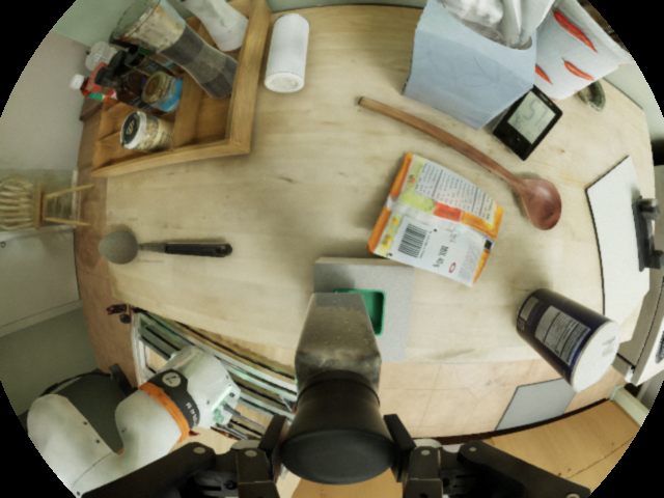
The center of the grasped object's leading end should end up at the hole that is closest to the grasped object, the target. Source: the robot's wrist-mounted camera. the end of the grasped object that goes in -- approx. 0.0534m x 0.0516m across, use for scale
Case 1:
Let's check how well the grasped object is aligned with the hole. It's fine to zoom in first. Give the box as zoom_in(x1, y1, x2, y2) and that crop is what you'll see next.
zoom_in(130, 208, 420, 498)
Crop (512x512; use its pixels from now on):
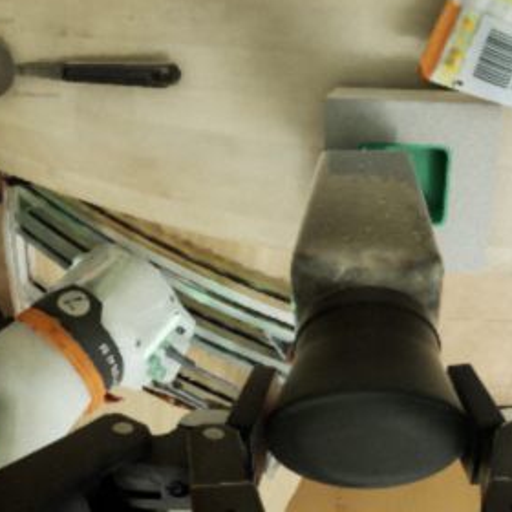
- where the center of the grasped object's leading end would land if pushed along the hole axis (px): (369, 179)
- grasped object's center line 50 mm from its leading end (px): (365, 230)
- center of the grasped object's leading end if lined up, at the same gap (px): (401, 197)

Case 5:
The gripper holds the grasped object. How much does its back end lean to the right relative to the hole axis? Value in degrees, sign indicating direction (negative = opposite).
+8

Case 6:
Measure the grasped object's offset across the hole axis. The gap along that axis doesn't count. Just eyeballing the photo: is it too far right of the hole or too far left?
It's too far left.

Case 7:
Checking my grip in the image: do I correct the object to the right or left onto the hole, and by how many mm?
Right, 22 mm
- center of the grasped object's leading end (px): (365, 189)
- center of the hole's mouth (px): (402, 186)
